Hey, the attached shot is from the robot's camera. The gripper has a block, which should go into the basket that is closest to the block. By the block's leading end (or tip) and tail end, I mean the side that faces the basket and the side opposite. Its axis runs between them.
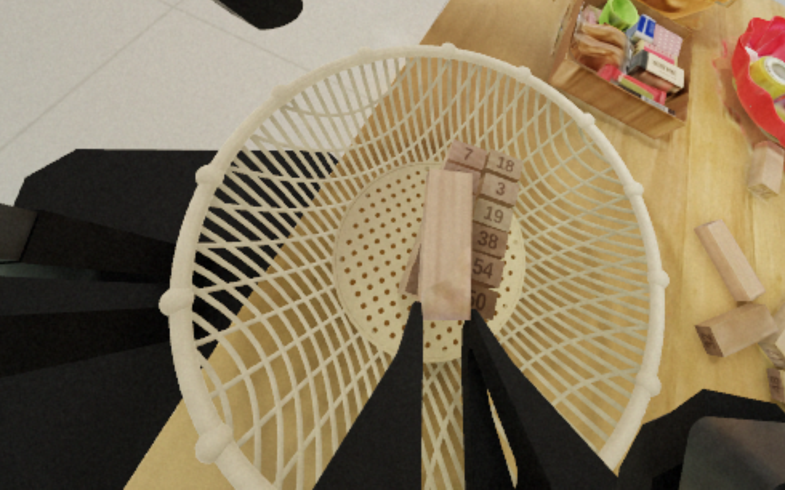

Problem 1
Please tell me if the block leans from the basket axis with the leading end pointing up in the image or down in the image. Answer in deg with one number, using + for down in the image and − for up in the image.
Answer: -1
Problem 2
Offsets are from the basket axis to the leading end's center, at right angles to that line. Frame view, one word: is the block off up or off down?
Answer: down
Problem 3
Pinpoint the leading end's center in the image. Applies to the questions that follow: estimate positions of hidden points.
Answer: (442, 243)
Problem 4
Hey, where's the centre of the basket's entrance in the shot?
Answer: (458, 231)
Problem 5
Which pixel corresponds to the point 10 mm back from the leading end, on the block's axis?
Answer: (447, 240)
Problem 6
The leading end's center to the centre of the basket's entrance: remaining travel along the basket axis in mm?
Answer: Can't tell exactly at this size: about 0 to 11 mm. A closer look would settle it.
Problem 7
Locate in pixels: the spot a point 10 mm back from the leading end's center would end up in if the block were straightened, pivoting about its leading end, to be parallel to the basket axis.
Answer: (447, 239)
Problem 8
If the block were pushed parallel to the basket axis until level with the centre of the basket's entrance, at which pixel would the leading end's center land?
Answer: (441, 244)
